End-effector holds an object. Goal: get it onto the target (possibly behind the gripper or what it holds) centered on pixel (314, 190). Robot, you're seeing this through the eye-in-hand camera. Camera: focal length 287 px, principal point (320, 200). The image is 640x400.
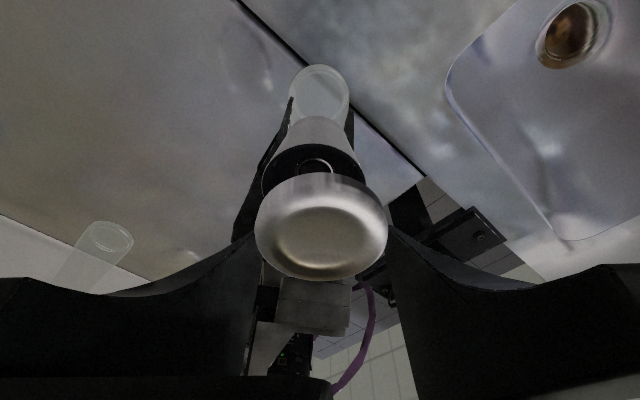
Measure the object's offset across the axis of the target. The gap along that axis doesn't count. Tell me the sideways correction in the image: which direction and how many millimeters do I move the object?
Left, 4.7 mm
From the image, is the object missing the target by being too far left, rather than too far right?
No
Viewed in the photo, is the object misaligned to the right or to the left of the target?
Right
